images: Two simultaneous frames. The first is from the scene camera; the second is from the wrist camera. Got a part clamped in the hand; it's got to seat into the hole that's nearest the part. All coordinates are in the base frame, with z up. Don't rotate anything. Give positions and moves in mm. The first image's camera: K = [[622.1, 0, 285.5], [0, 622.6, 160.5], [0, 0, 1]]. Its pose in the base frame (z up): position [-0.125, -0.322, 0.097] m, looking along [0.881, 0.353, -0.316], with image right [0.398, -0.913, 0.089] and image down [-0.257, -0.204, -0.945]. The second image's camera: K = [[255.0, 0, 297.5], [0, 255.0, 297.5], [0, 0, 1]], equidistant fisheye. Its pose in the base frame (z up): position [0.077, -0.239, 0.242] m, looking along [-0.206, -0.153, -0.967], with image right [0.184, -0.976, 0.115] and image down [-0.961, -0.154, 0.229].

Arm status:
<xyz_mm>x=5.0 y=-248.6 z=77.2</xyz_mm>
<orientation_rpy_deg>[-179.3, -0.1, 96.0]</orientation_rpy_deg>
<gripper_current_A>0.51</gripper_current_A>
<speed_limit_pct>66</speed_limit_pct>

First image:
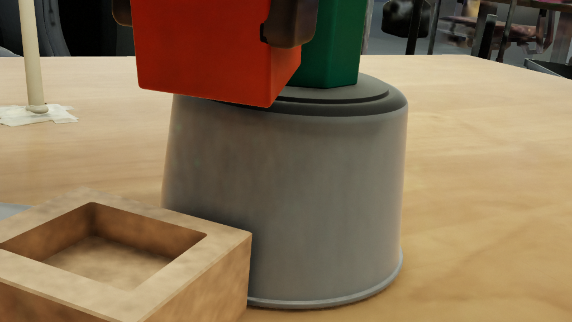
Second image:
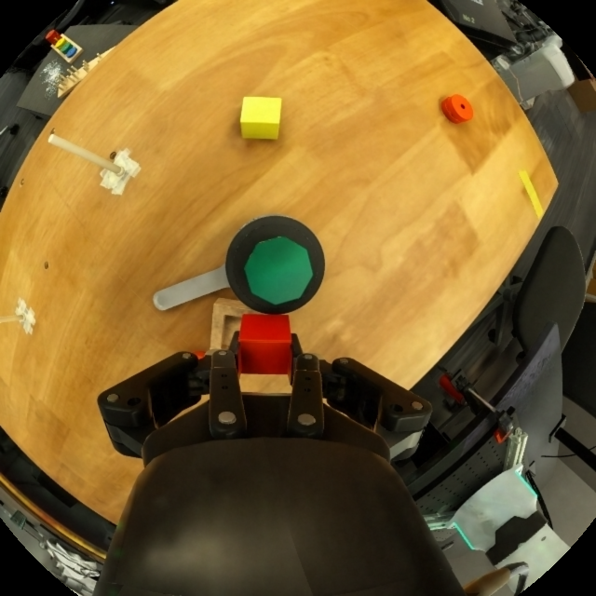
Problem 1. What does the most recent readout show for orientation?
[-179.3, -0.1, 96.0]

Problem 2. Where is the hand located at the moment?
x=5.0 y=-248.6 z=77.2

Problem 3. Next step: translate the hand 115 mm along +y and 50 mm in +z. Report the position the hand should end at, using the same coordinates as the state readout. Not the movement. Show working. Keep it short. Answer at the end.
Now at x=5.0 y=-248.6 z=77.2
Move by x=0.0 y=115.0 z=50.0
x: 5.0 + 0.0 = 5.0
y: -248.6 + 115.0 = -133.6
z: 77.2 + 50.0 = 127.2
Answer: x=5.0 y=-133.6 z=127.2

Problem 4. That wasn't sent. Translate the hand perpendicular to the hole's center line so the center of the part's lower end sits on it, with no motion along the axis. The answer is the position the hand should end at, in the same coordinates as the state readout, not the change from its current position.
x=-18.1 y=-230.9 z=77.2
